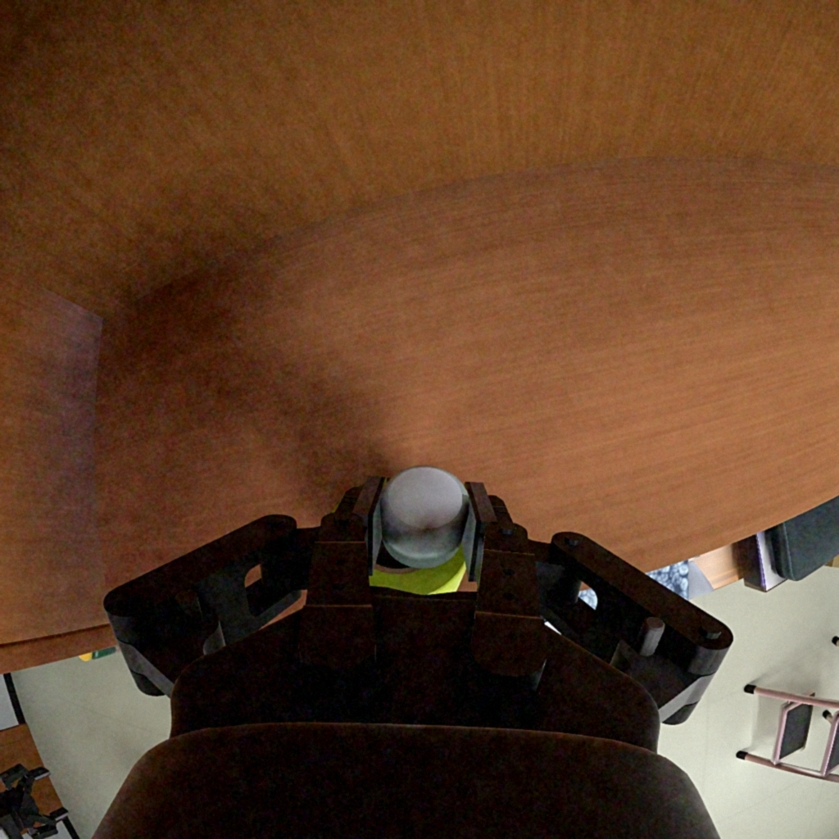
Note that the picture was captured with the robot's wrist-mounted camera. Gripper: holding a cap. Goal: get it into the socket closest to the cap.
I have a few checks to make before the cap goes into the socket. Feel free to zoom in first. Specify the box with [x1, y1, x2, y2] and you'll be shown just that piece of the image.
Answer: [300, 430, 550, 680]
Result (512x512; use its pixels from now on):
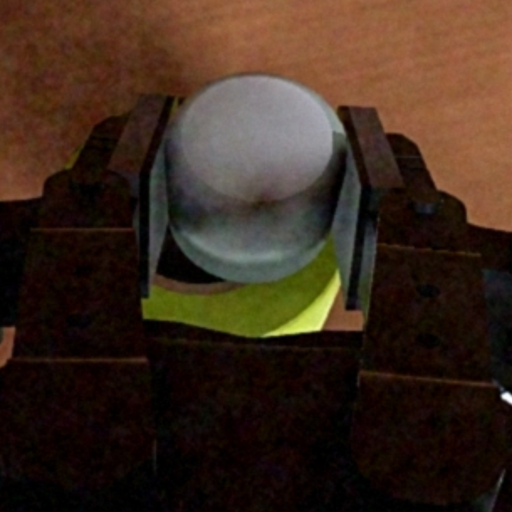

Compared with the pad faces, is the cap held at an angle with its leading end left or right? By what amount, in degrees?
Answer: 0°

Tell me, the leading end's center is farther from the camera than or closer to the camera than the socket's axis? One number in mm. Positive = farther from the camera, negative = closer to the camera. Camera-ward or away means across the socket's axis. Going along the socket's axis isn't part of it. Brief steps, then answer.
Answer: Leading end at (250, 208), socket at (199, 210)
Gap along the axis ≈ 3.7 mm
Pushed straight in, it lands at (249, 218)
Its miss has a component of 4.6 px closer to the camera
Scale that way ≈ 4.44 px/mm
Offset = 4.6 / 4.44 = 1.0 mm
Answer: -1.0
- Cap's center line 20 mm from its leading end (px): (256, 149)
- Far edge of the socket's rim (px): (205, 144)
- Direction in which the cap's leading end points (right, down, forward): [-0.04, 0.71, 0.70]
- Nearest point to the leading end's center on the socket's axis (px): (200, 200)
